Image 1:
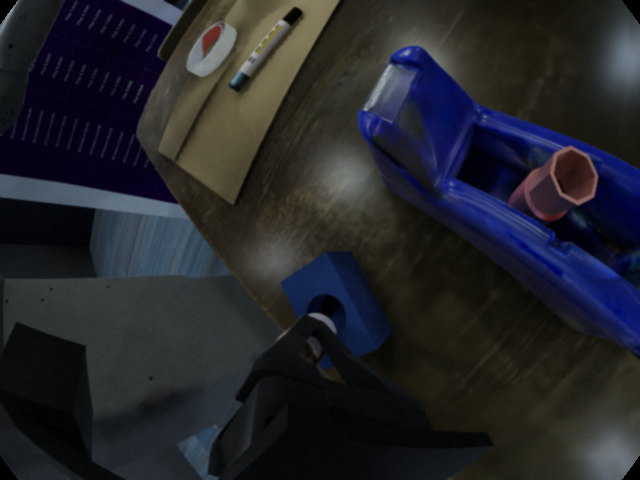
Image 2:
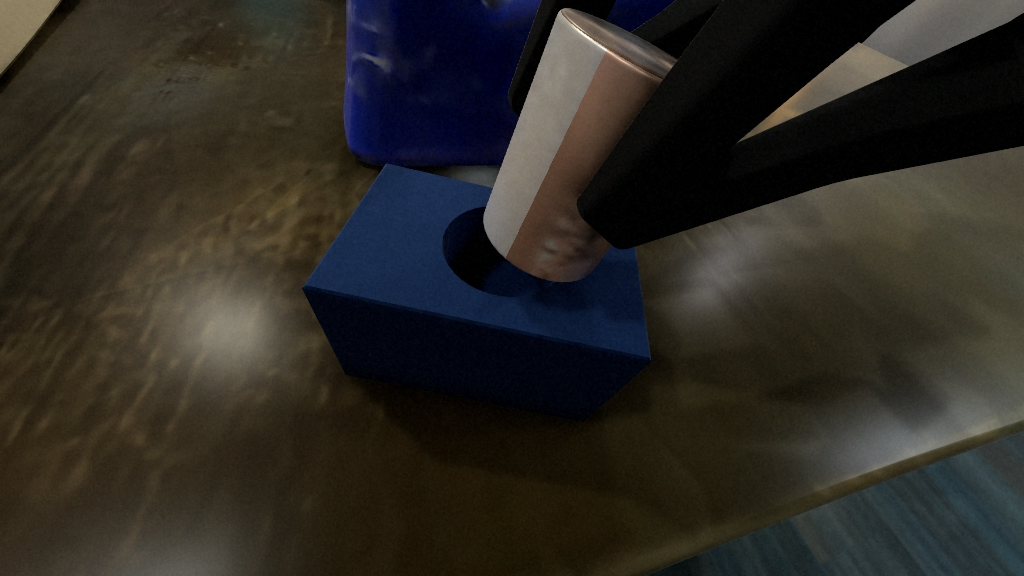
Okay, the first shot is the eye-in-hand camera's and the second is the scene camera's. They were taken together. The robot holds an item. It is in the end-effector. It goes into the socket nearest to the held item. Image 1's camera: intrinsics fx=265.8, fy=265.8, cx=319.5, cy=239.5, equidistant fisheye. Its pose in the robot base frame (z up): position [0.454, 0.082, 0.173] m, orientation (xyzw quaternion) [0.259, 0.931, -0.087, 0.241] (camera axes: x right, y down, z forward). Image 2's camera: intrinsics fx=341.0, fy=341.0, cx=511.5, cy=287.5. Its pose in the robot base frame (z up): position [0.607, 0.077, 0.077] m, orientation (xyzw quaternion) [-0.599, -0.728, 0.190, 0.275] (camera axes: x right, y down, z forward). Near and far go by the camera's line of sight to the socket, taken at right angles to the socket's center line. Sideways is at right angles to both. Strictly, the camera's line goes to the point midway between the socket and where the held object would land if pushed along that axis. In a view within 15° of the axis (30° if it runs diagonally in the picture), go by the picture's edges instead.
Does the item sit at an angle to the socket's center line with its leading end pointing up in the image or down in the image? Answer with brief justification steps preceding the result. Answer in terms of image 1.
Leading end at (317, 331)
10 mm back along its center line: (312, 337)
If it were straight, that would be at (309, 335)
The difference has a component of 2.7 px down in the image
At about 1.61 px/mm, that's 2.7 / 1.61 = 1.7 mm
Its back end leans asin(1.7 / 10) = 10° that way, so its leading end points up in the image
Answer: up
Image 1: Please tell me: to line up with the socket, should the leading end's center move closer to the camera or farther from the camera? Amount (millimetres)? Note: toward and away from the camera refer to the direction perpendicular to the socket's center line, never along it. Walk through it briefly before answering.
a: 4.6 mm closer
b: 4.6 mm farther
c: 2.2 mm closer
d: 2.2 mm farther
Image 1: leading end at (317, 331), socket at (325, 316)
Image 2: leading end at (540, 236), socket at (505, 246)
Let g be the gap along the axis, d the offset away from image 1's camera, and s the offset downward in image 1
s ≈ 6.9 mm
In image 1 it looks 8.8 mm out along the axis: 0.52 g + 0.85 d - 0.03 s = 8.8
In image 2 it looks 3.7 mm out along the axis: 0.71 g - 0.7 d = 3.7
Solving: g = 9.8 mm, d = 4.6 mm
Answer: a
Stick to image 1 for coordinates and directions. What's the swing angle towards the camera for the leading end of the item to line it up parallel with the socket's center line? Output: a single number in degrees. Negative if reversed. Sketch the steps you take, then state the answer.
Leading end at (317, 331)
10 mm back along its center line: (312, 337)
If it were straight, that would be at (309, 335)
The difference has a component of 1.2 px closer to the camera
At about 1.31 px/mm, that's 1.2 / 1.31 = 0.9 mm
Its back end leans asin(0.9 / 10) = 5° that way, so its leading end points farther from the camera
Answer: 5
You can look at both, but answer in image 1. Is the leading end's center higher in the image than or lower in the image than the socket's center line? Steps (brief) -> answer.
Leading end at (317, 331), socket at (325, 316)
Gap along the axis ≈ 9.7 mm
Pushed straight in, it lands at (325, 327)
Its miss has a component of 10.1 px down in the image
Scale that way ≈ 1.47 px/mm
Offset = 10.1 / 1.47 = 6.9 mm
Answer: lower
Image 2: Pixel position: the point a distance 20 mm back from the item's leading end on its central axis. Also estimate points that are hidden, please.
(587, 151)
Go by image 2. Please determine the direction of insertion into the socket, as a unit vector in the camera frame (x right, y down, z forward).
[-0.17, 0.61, 0.78]
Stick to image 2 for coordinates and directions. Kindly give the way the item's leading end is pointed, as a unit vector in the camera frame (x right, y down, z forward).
[-0.35, 0.63, 0.70]
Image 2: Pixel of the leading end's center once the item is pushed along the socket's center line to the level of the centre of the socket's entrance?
(530, 266)
